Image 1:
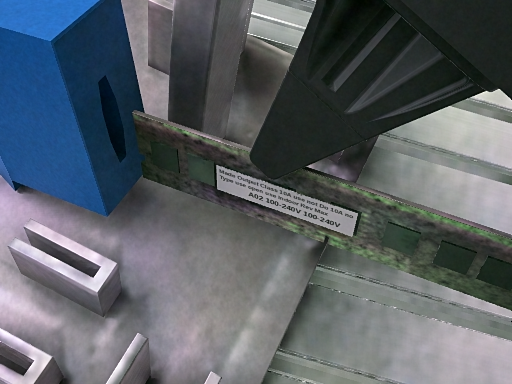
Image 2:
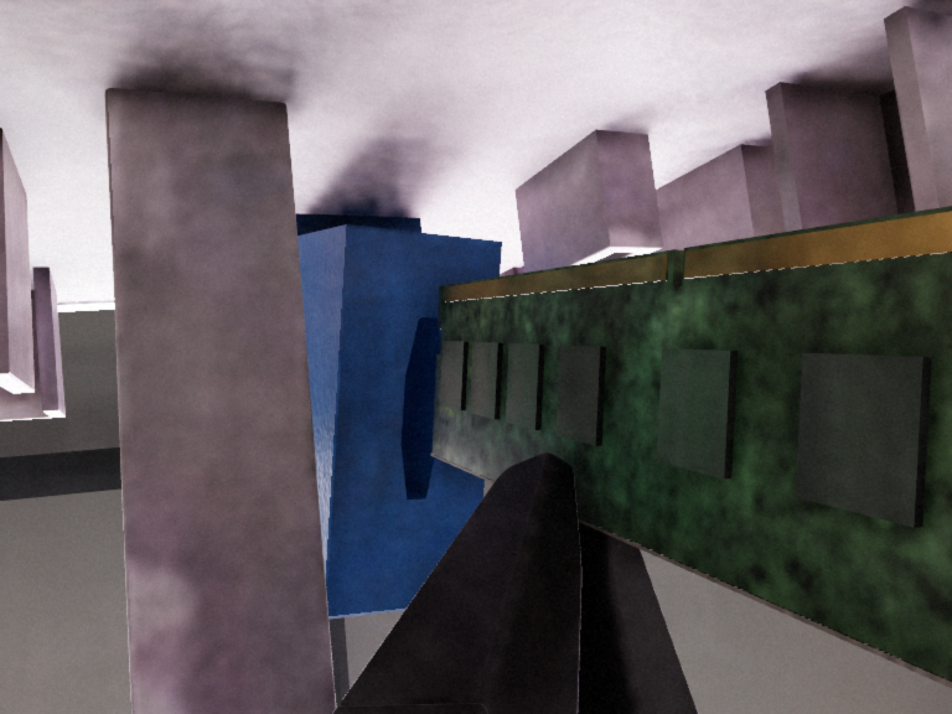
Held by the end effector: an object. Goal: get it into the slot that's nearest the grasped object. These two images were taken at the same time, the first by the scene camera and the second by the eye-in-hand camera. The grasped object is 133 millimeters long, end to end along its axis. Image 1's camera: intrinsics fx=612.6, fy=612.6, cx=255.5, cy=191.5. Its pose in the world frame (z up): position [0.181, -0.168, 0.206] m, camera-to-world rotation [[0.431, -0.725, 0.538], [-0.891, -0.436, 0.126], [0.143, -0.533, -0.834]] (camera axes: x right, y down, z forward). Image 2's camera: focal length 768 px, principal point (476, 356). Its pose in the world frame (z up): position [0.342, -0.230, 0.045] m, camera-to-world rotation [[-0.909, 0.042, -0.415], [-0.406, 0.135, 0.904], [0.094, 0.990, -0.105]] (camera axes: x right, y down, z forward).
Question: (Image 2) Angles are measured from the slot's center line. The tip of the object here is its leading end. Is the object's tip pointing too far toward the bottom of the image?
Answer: Yes
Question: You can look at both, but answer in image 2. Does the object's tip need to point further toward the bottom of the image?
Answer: No
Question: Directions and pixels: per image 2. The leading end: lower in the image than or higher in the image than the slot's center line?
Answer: higher
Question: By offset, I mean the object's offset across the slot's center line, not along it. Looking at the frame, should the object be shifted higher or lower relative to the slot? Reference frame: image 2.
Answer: Lower
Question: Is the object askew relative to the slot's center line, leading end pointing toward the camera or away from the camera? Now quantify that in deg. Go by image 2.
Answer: away, 3°
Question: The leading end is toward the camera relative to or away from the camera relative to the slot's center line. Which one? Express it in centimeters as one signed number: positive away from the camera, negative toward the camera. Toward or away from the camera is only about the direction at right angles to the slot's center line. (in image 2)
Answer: -0.30
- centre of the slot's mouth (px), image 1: (113, 121)
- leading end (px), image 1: (139, 145)
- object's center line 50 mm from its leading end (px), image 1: (272, 191)
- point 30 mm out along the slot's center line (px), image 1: (190, 146)
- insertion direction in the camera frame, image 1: [-0.90, -0.30, 0.31]
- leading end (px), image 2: (438, 371)
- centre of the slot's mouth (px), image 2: (421, 409)
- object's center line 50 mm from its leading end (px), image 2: (574, 390)
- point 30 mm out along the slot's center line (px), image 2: (487, 438)
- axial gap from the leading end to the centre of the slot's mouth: 0.83 cm
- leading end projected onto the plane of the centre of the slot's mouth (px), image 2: (422, 366)
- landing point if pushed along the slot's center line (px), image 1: (119, 138)
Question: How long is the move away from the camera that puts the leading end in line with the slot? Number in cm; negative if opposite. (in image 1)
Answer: -0.67
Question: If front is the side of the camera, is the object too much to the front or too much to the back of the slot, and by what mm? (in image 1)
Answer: Too much to the back, 6.7 mm.
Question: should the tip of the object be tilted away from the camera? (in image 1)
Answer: yes
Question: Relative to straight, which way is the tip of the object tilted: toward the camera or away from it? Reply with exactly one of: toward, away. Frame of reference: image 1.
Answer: toward
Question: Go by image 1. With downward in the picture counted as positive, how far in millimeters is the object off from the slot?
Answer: +5.1 mm
